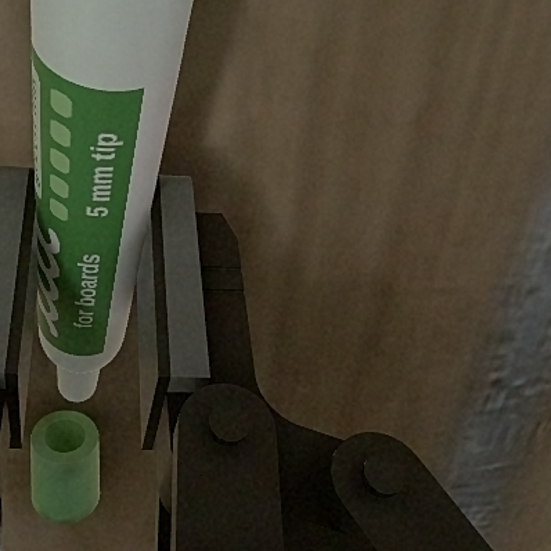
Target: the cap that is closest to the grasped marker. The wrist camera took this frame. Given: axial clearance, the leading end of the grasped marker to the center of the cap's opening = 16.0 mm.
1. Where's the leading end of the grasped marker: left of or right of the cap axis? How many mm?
1.7 mm right
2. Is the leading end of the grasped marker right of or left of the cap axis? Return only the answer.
Right
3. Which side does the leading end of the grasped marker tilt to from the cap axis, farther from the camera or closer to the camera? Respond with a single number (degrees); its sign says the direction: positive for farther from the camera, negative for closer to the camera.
16
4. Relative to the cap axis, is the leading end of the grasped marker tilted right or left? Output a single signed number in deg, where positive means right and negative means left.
-2
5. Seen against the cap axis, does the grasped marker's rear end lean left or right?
Right
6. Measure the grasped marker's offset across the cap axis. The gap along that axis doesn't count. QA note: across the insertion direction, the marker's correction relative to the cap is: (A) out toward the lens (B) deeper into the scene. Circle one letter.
B
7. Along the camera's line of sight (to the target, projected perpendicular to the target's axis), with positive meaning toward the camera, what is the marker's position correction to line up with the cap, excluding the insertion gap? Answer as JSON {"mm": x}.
{"mm": -3.5}
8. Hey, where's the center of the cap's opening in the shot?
(64, 435)
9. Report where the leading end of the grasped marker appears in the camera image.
(72, 400)
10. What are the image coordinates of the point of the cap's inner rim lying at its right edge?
(85, 435)
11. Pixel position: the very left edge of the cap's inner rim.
(43, 436)
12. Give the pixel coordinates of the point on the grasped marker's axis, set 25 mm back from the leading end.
(76, 345)
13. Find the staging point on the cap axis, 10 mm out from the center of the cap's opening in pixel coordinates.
(64, 407)
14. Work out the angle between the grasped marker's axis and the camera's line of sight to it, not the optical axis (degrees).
25
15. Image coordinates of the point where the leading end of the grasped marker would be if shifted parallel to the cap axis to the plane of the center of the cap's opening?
(72, 447)
